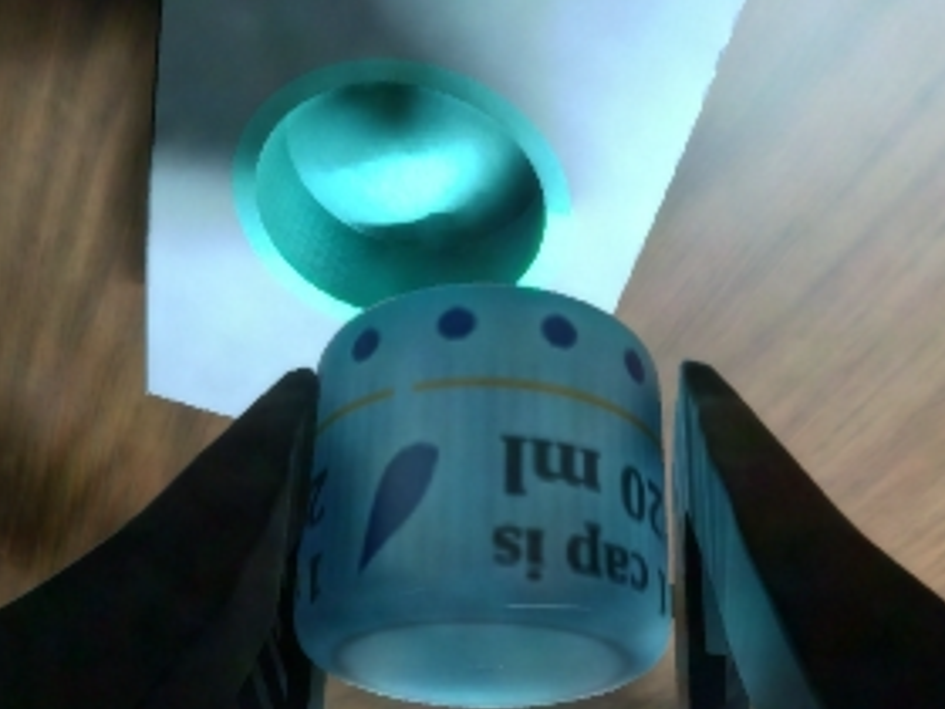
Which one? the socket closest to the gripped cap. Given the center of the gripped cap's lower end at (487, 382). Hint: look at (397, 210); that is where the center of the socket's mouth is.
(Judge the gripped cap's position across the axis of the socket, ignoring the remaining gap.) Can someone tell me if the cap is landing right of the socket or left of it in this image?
It's landing right of it.
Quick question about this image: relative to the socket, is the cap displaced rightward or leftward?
It's displaced rightward.
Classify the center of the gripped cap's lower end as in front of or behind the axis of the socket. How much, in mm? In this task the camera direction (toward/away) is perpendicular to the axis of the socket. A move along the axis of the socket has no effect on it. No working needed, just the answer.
3.7 mm in front
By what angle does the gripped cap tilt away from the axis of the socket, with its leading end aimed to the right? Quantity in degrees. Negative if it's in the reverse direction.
-5
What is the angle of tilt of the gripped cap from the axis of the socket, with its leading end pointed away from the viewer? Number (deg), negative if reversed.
-8
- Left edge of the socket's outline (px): (255, 181)
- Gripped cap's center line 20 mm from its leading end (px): (483, 563)
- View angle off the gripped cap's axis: 56 degrees
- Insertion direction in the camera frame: [0.08, -0.52, 0.85]
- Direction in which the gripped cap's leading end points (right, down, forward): [0.01, -0.65, 0.76]
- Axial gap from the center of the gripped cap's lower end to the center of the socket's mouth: 29.0 mm
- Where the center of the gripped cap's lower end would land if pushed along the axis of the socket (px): (508, 208)
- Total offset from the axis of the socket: 14.0 mm
